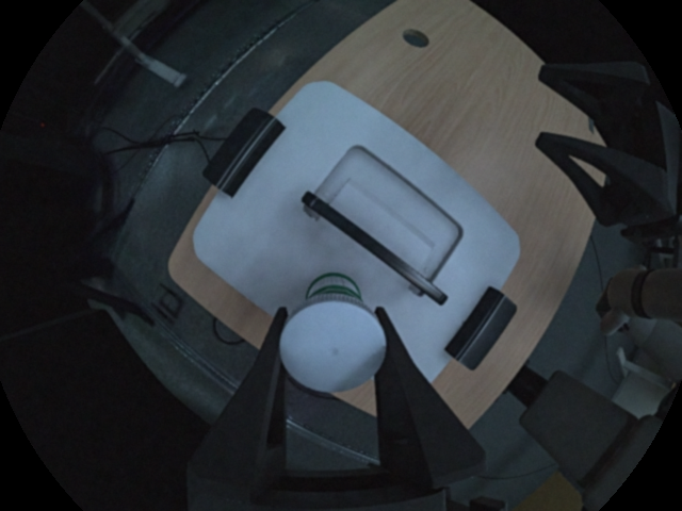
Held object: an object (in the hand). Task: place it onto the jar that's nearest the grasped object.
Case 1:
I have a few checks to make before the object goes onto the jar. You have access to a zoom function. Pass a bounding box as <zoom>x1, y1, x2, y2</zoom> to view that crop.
<zoom>260, 270, 410, 420</zoom>
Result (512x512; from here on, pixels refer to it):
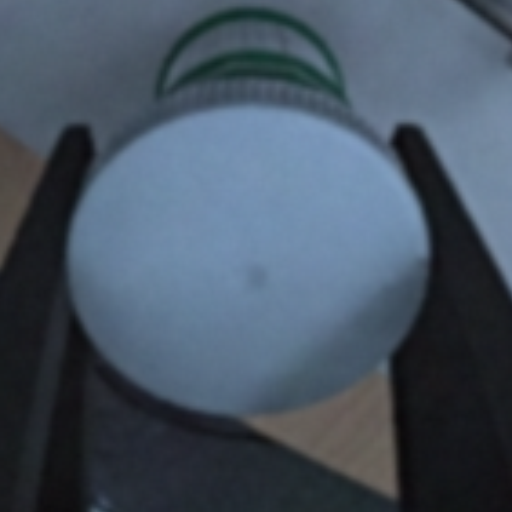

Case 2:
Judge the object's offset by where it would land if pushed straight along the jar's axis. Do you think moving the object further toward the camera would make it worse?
Yes

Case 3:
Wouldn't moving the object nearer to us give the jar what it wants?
No

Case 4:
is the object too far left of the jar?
yes

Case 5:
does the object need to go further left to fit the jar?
no
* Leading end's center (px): [246, 240]
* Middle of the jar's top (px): [255, 180]
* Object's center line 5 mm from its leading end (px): [247, 260]
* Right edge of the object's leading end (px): [415, 228]
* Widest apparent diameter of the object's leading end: 339 px
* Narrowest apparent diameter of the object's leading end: 297 px
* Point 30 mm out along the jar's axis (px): [261, 265]
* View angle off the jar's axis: 20 deg
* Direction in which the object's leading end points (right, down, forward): [-0.06, -0.13, 0.99]
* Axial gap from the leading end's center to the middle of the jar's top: 28 mm
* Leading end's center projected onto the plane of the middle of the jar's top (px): [244, 164]
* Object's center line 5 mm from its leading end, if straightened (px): [247, 257]
